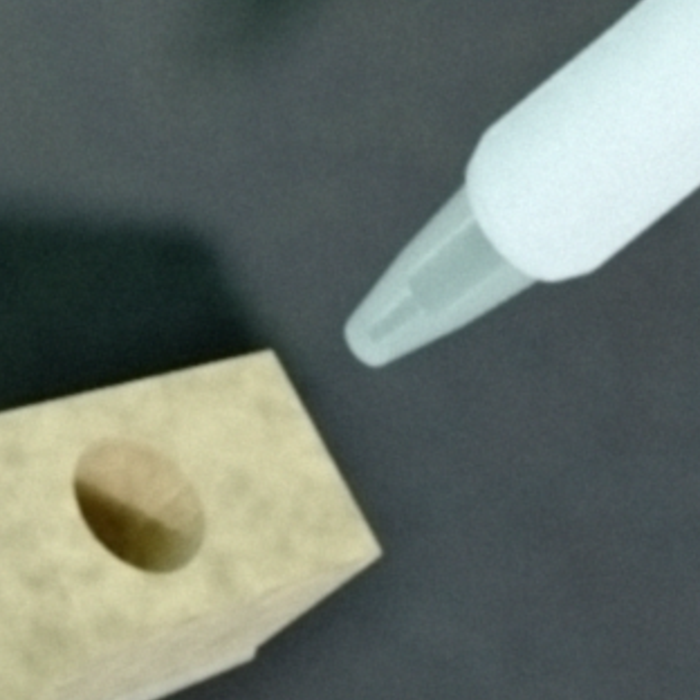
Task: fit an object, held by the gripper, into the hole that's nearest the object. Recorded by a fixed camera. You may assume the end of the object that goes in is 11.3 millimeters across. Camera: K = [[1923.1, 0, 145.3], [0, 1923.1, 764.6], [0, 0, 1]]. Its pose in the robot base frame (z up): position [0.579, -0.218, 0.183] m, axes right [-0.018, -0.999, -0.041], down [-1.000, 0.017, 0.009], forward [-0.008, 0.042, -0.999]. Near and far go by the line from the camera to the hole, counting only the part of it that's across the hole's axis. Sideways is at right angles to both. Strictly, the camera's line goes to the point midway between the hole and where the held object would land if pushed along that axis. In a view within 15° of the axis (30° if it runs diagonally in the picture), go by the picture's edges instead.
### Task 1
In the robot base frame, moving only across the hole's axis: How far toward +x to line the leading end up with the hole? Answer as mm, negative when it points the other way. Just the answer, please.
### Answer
2.1

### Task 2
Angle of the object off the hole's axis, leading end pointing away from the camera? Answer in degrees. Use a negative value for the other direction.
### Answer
-0.3

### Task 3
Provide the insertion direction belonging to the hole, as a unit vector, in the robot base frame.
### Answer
[-0.37, 0.56, -0.74]

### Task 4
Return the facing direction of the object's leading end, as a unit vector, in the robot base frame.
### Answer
[-0.34, 0.58, -0.74]

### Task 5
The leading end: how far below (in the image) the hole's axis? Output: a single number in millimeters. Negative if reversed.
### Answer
2.5

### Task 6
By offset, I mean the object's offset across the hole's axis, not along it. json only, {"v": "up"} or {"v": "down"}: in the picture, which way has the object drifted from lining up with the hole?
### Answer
{"v": "down"}

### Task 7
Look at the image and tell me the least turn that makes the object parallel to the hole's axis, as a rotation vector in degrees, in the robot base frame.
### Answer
[-1, 1, 1]

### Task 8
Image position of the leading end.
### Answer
(367, 341)

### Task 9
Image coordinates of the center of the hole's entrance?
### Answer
(140, 504)

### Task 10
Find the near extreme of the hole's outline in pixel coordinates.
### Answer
(97, 542)

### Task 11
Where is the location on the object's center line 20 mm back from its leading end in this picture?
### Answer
(554, 189)

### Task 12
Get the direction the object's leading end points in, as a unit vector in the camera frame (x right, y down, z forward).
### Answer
[-0.55, 0.35, 0.76]

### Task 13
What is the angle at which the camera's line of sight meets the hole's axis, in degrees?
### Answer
44.5°

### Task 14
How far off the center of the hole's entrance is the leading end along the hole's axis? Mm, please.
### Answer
30.5 mm

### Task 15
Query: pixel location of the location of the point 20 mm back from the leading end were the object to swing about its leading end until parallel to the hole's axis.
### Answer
(547, 182)

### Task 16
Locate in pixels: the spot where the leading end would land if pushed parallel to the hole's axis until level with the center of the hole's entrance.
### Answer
(155, 527)
